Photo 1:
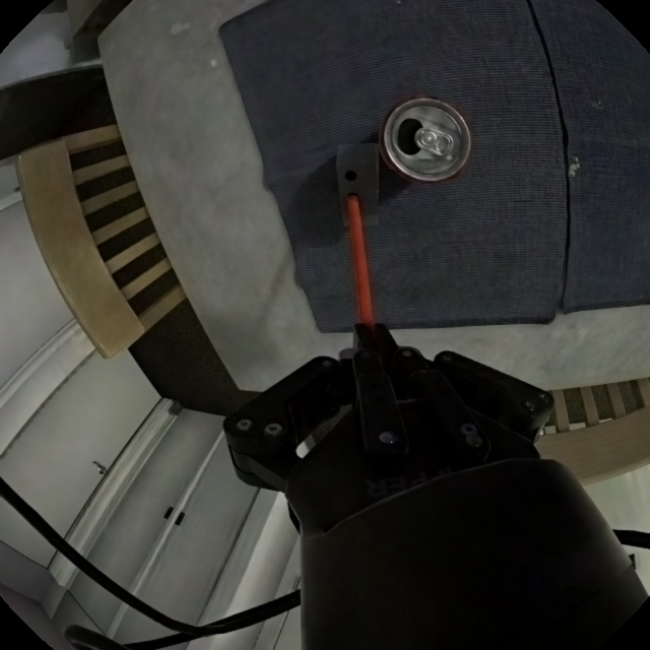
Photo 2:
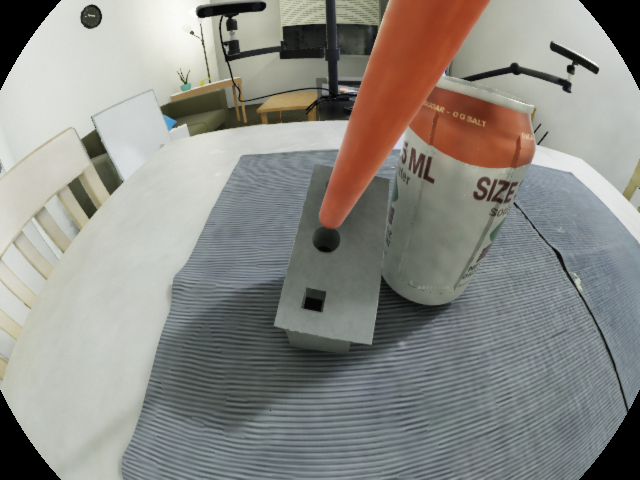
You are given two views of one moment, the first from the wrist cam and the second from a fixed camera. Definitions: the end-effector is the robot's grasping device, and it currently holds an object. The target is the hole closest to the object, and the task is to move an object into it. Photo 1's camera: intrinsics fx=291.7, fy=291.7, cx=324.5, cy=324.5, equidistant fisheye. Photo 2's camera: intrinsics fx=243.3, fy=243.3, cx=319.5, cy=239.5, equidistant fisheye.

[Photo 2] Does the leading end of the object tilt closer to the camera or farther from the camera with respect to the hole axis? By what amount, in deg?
Farther, 10°
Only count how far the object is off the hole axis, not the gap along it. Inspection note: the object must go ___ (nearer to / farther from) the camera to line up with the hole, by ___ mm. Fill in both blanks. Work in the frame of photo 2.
Nearer to, 4.4 mm
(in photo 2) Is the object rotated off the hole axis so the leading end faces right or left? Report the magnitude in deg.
Left, 5°
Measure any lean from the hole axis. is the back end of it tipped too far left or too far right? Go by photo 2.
right
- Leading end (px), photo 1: (352, 197)
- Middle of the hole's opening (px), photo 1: (352, 197)
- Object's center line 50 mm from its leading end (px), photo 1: (358, 244)
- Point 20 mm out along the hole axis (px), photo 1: (352, 210)
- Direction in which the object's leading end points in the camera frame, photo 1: [-0.03, -0.93, 0.37]
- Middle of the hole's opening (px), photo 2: (326, 239)
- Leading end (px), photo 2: (330, 217)
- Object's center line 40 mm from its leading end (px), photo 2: (363, 150)
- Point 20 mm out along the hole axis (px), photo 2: (331, 211)
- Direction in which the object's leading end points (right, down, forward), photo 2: [-0.10, 0.21, 0.97]
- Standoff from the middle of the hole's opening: 7.9 mm
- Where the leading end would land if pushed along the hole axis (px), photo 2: (328, 227)
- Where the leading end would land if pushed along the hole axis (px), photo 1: (352, 192)
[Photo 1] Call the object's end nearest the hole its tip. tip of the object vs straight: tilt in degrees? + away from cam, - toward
-9°
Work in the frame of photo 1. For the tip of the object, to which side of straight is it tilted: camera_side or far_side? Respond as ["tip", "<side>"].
["tip", "camera_side"]
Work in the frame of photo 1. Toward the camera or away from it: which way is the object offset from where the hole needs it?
Toward
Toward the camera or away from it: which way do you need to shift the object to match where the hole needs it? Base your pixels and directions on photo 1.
Away
